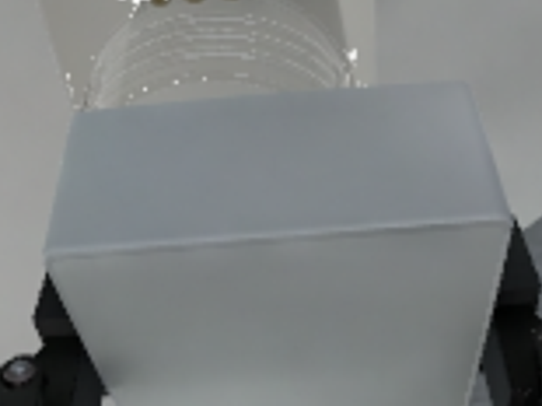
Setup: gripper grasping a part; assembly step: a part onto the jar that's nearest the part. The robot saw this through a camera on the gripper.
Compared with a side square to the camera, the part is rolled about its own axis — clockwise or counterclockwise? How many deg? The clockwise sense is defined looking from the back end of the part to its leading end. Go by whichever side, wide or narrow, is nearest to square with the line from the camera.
2 degrees counterclockwise
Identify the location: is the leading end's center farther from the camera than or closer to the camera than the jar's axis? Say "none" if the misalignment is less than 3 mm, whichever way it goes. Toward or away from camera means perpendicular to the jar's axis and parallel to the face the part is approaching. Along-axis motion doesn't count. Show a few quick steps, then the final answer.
Leading end at (282, 227), jar at (217, 186)
Gap along the axis ≈ 3.2 mm
Pushed straight on, it lands at (282, 212)
Its miss has a component of 27.8 px farther from the camera
Scale that way ≈ 4.19 px/mm
Offset = 27.8 / 4.19 = 6.6 mm
Answer: farther
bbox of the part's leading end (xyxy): [66, 78, 473, 334]
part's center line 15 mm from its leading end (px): (286, 302)
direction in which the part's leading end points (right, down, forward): [-0.05, -0.76, 0.65]
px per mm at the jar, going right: 6.3
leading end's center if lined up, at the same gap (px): (217, 201)
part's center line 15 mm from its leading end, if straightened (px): (287, 302)
